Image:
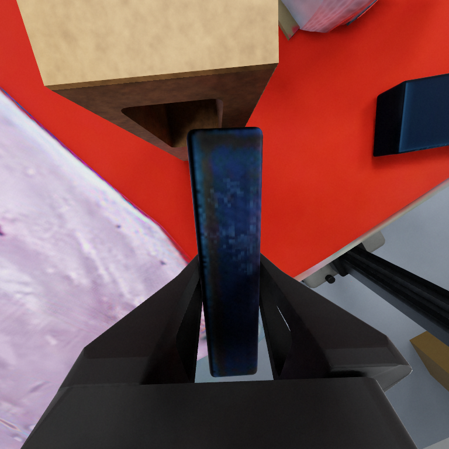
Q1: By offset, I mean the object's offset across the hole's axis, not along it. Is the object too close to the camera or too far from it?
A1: Too far
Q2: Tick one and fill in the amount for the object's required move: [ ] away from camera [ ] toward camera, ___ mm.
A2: Toward camera, 8.2 mm
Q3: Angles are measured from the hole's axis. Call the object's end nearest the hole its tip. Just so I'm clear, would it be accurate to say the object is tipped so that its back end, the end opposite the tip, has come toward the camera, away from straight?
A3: No
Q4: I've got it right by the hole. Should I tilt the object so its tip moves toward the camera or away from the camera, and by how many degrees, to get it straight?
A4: Tip away from the camera, 2°
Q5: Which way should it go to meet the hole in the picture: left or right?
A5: Left
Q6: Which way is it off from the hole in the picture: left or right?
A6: Right
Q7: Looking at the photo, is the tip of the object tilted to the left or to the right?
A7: To the right.
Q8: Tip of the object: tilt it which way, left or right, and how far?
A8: 3° to the left
